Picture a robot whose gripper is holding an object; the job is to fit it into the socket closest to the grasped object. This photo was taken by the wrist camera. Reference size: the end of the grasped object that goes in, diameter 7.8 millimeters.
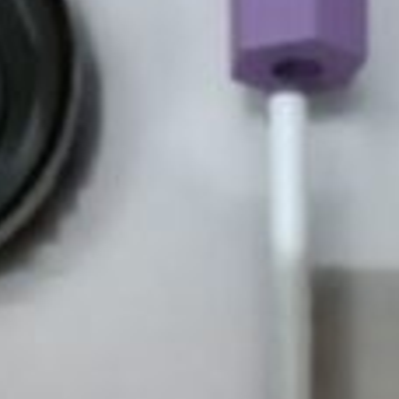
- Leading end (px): [287, 99]
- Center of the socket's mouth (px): [297, 70]
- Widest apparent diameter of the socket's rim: 52 px
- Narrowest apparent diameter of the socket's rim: 22 px
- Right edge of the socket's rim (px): [323, 69]
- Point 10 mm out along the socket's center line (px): [297, 122]
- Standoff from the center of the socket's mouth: 4 mm
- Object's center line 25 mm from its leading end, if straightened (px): [288, 227]
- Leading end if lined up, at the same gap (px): [297, 92]
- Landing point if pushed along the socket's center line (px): [287, 77]
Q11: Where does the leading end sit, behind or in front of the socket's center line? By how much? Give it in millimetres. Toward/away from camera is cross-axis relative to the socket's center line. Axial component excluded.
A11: Behind, 3 mm
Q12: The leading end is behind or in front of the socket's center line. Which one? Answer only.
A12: Behind
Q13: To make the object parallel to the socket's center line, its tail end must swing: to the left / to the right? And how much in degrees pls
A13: Right, 0.2°
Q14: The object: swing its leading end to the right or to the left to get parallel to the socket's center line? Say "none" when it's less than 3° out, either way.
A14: none
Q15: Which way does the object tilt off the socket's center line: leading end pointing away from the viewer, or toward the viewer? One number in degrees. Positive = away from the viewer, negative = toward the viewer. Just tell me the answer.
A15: -1.7
